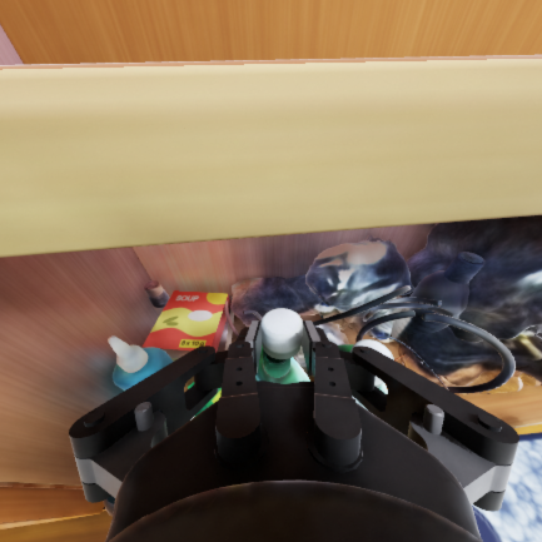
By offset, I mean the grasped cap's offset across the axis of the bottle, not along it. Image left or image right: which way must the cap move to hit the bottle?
Image left
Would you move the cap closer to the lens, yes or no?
Yes
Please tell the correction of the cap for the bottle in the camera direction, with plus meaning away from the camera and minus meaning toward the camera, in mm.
-7 mm
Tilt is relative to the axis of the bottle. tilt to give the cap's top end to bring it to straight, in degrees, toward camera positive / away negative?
+8°
